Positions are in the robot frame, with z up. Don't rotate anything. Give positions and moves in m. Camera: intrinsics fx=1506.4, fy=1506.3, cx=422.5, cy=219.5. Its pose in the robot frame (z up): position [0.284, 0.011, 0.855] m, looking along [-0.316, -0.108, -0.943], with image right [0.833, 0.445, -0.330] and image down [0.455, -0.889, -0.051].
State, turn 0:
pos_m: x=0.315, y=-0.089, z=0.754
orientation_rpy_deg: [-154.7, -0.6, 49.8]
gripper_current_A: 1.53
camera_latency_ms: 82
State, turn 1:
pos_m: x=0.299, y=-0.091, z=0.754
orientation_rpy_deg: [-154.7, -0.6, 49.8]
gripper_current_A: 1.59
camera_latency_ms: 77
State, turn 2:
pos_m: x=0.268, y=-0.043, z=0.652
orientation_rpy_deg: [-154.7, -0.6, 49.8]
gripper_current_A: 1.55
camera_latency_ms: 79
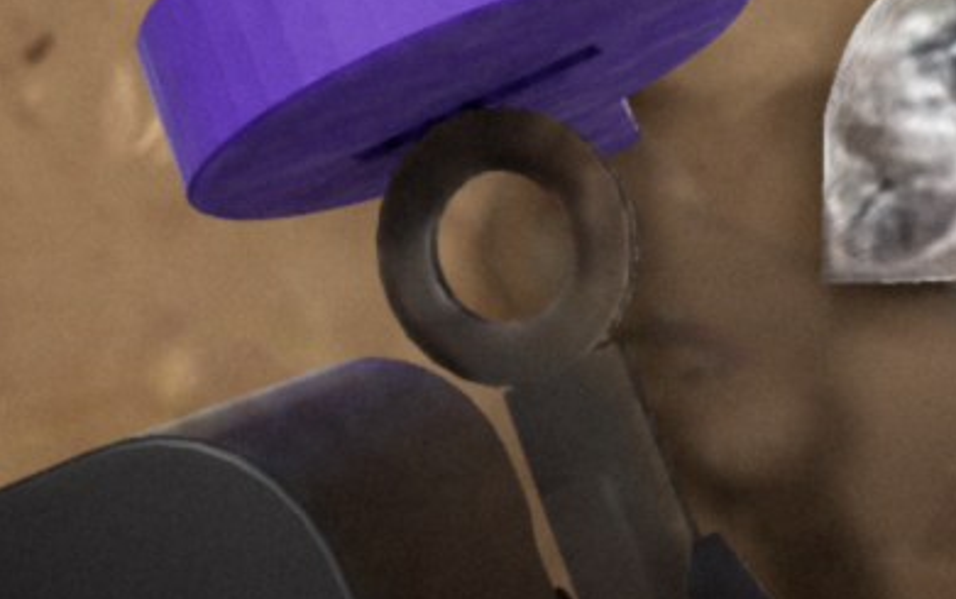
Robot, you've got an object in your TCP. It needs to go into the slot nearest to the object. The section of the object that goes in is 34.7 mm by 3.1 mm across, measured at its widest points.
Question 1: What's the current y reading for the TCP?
-0.043 m
